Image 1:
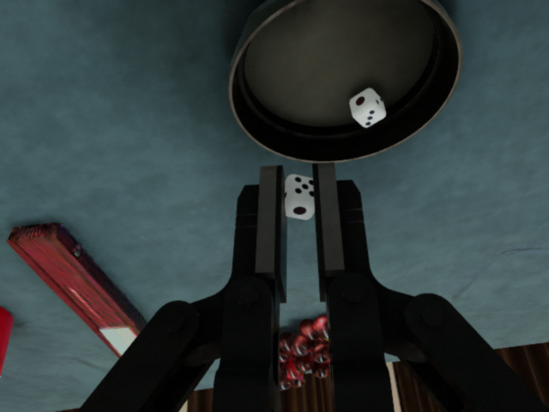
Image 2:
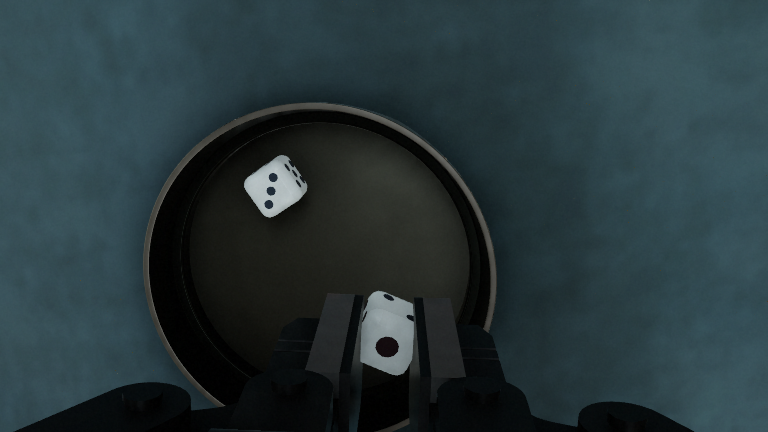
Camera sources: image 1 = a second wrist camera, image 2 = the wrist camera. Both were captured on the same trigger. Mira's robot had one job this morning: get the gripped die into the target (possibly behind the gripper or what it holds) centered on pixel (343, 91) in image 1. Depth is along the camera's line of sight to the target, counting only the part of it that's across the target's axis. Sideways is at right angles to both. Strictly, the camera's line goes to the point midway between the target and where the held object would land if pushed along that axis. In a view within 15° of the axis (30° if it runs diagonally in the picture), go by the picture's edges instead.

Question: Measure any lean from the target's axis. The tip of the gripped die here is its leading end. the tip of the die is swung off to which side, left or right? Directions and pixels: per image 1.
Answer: right

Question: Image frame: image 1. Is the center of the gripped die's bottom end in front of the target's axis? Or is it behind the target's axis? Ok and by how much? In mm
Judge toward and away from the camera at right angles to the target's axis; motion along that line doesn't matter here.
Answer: 3.6 mm behind

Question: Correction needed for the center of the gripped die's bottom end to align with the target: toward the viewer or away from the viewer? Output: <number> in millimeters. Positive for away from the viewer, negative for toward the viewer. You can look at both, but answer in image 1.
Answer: -3.6

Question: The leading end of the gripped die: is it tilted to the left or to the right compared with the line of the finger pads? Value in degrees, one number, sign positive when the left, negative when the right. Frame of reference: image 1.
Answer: 0

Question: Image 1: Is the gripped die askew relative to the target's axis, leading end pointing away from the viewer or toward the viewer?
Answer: Away

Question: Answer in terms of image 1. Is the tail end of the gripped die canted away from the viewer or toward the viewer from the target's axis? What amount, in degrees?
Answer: 6° toward
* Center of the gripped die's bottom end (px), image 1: [299, 184]
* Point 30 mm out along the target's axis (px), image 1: [357, 157]
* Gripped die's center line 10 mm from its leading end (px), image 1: [299, 208]
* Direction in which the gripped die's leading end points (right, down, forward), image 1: [0.02, -0.79, 0.62]
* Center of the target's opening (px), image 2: [316, 281]
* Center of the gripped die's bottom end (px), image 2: [388, 318]
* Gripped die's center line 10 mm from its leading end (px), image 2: [387, 344]
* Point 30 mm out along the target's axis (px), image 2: [290, 330]
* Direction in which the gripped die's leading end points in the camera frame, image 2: [0.02, -0.34, 0.94]
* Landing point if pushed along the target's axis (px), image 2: [401, 264]
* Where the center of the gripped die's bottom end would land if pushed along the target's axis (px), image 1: [290, 109]

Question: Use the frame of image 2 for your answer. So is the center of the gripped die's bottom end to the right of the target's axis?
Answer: Yes

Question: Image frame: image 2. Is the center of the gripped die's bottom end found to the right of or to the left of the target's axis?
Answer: Right
